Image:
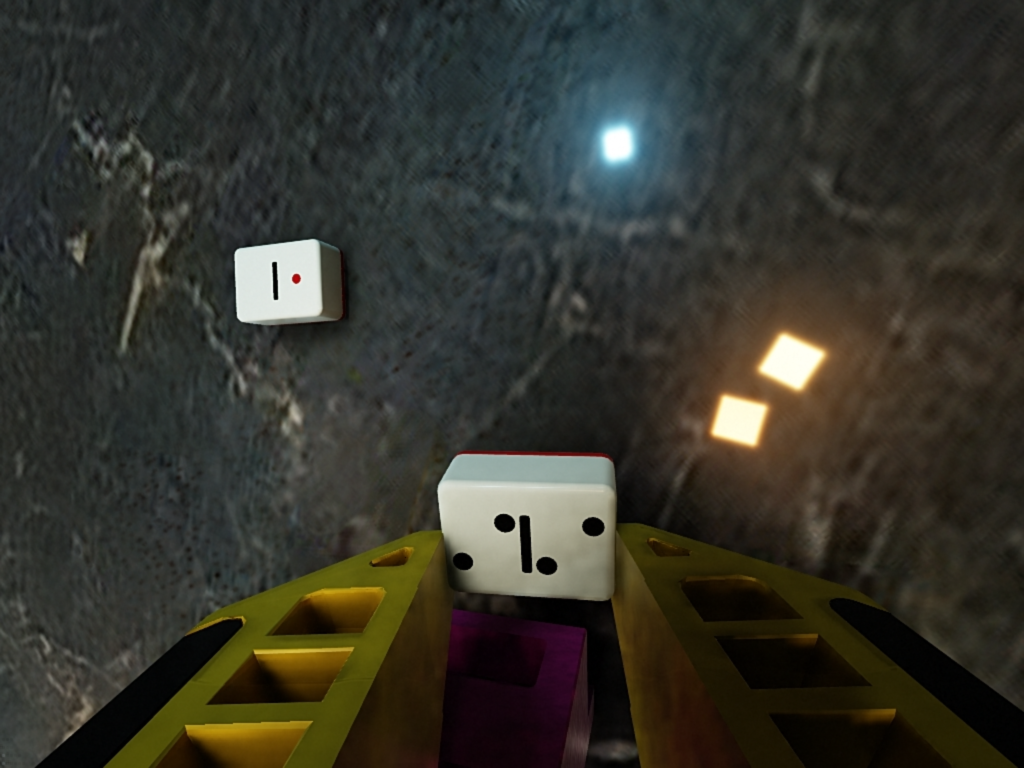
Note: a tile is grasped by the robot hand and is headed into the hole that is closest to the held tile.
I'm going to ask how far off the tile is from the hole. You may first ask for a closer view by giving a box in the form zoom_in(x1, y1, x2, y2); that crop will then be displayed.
zoom_in(300, 148, 920, 768)
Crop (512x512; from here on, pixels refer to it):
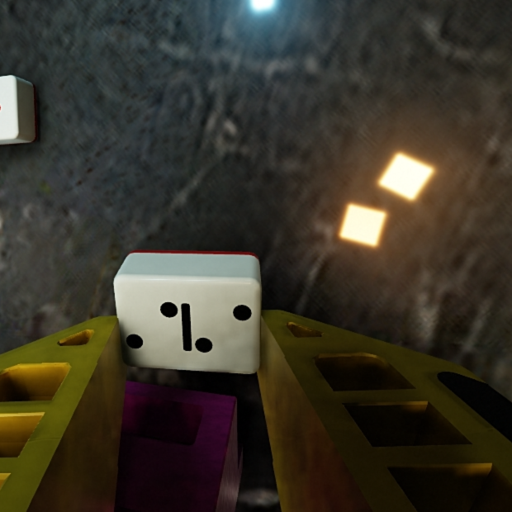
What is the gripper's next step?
Tilt the tile's back end 5 degrees away from the viewer, pivoting on its leading end. Roll it 6 degrees clockwise, as seen from its back end. Move the tile 12.3 mm to the left and 14.2 mm away from the viewer. Then guide it straight in.
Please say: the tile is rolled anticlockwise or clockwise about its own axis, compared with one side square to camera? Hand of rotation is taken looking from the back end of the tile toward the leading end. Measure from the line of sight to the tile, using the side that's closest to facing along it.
clockwise
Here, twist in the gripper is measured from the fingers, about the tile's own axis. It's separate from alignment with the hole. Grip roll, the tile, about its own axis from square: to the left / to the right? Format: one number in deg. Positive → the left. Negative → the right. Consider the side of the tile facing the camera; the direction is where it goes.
8
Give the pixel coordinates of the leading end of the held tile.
[192, 351]
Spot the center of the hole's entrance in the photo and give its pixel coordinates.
[145, 415]
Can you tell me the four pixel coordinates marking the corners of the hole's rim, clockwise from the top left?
[104, 390], [205, 406], [193, 446], [82, 426]
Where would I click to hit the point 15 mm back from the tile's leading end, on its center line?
[189, 291]
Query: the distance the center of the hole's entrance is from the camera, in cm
12.7 cm
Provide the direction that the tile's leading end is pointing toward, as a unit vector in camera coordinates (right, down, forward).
[0.05, 0.95, 0.30]
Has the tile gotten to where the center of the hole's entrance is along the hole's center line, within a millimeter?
no
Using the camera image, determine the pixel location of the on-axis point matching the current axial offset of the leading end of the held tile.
[138, 322]
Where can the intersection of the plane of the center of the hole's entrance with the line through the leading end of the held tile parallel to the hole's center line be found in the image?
[196, 455]
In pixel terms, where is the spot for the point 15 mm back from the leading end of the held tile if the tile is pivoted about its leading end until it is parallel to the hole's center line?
[189, 289]
